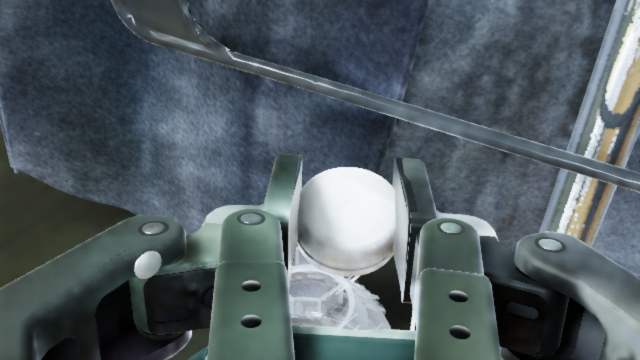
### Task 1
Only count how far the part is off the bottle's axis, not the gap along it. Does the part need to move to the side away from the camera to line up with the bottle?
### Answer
Yes

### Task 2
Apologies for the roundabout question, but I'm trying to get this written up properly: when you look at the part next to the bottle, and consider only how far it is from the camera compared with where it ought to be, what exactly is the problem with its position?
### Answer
It's too close to the camera

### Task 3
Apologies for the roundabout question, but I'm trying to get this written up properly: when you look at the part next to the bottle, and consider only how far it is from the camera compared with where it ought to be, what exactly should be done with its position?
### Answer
Move it farther from the camera

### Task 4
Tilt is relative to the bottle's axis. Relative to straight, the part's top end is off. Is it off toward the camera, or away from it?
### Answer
toward

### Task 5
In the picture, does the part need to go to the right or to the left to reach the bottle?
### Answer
It needs to go to the left.

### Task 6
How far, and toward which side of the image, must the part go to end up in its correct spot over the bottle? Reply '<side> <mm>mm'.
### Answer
left 10.8mm
